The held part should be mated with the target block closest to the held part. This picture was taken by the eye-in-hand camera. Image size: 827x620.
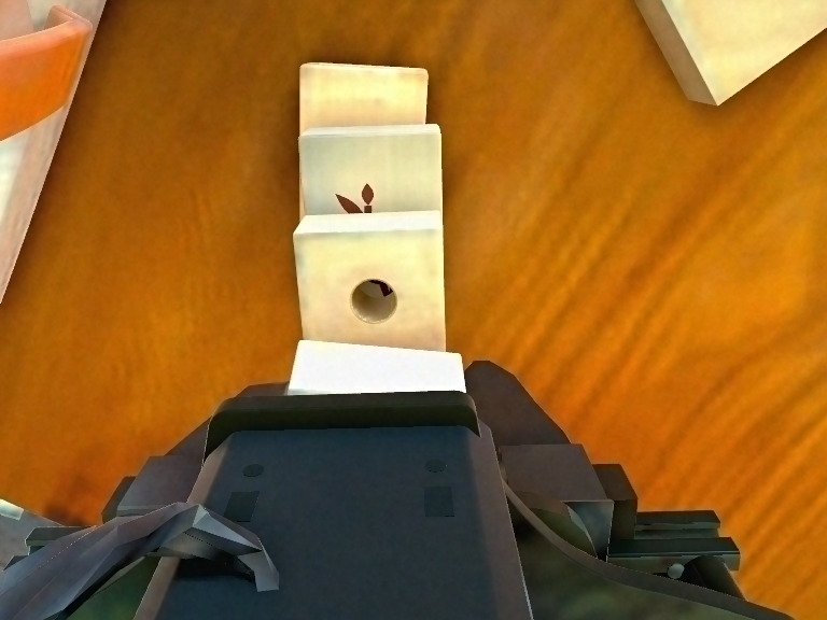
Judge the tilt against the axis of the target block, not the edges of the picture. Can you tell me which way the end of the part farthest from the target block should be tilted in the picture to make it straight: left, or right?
Left
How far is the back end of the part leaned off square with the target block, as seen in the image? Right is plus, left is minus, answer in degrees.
3°
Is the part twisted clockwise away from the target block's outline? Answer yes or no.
Yes
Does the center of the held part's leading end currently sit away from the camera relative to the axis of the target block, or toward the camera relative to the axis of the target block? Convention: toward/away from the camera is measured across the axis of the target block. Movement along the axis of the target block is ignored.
Away
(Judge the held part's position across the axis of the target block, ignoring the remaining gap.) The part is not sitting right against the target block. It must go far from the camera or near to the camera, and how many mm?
Near to the camera, by 17.6 mm.
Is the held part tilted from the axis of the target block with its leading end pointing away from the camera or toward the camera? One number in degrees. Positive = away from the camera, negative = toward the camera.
-10
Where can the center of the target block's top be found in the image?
[371, 297]
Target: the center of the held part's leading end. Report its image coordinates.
[374, 407]
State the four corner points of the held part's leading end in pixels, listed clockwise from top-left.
[298, 338], [461, 352], [441, 469], [293, 458]
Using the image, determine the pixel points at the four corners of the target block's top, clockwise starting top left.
[291, 232], [442, 226], [446, 358], [304, 364]
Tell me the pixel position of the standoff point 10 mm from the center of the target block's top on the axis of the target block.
[368, 314]
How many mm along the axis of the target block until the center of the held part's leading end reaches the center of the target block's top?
14.7 mm
